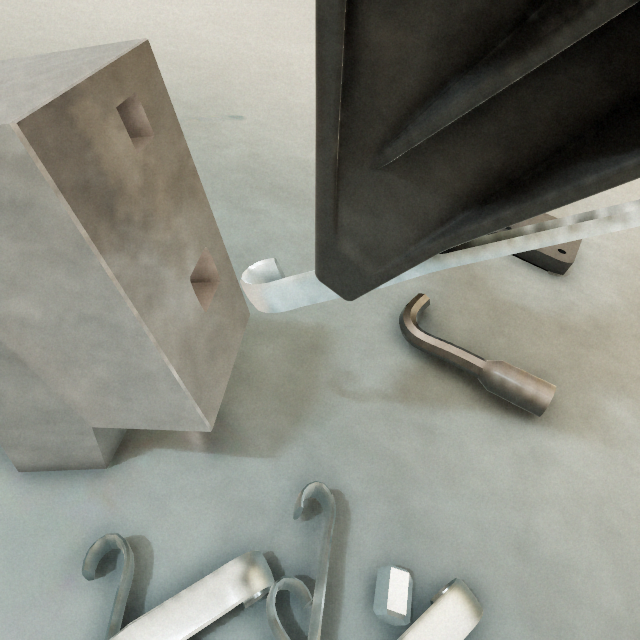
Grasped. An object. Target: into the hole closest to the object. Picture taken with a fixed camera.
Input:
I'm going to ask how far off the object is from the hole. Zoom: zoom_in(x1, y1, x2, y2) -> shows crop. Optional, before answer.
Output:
zoom_in(180, 190, 370, 380)
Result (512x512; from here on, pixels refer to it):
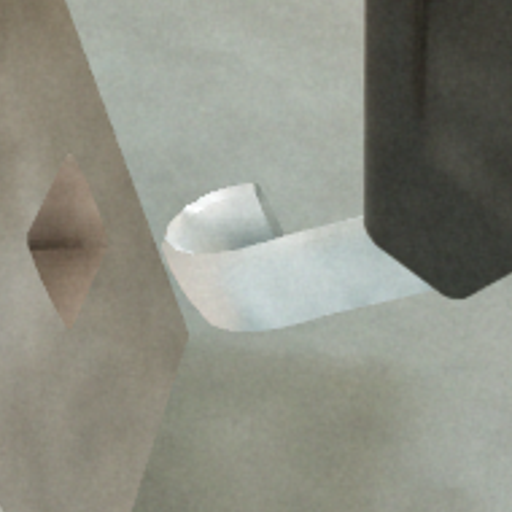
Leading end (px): [180, 272]
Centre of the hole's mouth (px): [70, 240]
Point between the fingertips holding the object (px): [408, 240]
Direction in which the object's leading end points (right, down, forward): [-0.95, 0.19, 0.25]
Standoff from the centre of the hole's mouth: 10.6 mm
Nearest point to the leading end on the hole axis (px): [168, 237]
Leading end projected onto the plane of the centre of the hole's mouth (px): [84, 274]
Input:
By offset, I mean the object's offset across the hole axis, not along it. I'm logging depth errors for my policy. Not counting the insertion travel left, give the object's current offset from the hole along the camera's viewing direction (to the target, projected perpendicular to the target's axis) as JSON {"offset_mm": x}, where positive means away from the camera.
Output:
{"offset_mm": 3.0}
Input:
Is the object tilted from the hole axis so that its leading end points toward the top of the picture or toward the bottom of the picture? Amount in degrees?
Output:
Down, 11 degrees
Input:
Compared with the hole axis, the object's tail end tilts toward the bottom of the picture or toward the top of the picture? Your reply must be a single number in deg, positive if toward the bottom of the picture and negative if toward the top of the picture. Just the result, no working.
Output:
-11
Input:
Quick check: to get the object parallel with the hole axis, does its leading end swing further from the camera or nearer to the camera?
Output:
Nearer
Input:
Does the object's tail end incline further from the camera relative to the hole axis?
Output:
No
